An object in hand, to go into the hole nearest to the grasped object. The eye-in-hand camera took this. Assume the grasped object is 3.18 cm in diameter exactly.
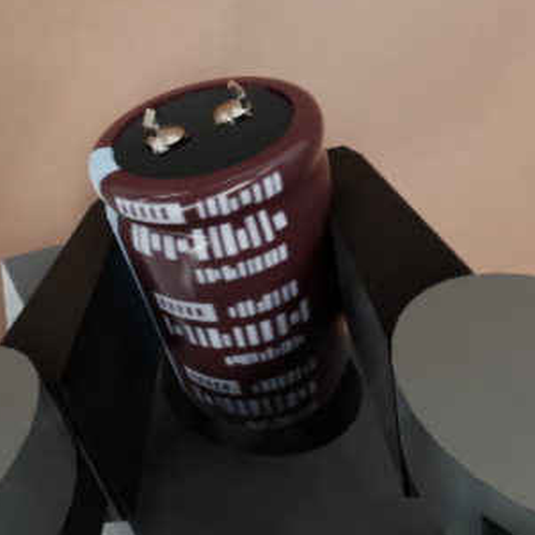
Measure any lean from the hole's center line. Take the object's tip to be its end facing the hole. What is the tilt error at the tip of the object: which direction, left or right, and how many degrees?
Right, 10°

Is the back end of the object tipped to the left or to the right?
left

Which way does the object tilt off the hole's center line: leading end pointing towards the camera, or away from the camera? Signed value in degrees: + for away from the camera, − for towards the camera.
20

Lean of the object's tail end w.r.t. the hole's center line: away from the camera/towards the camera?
Towards

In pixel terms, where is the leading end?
(258, 340)

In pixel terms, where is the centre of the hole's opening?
(258, 368)

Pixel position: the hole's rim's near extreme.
(256, 455)

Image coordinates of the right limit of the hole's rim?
(360, 377)

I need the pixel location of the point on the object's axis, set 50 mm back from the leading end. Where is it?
(193, 97)

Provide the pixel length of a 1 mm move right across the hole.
5.4

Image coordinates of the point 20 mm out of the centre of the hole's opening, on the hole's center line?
(259, 268)

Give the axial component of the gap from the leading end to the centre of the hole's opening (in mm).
5.8 mm

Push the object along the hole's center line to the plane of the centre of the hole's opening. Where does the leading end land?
(258, 368)
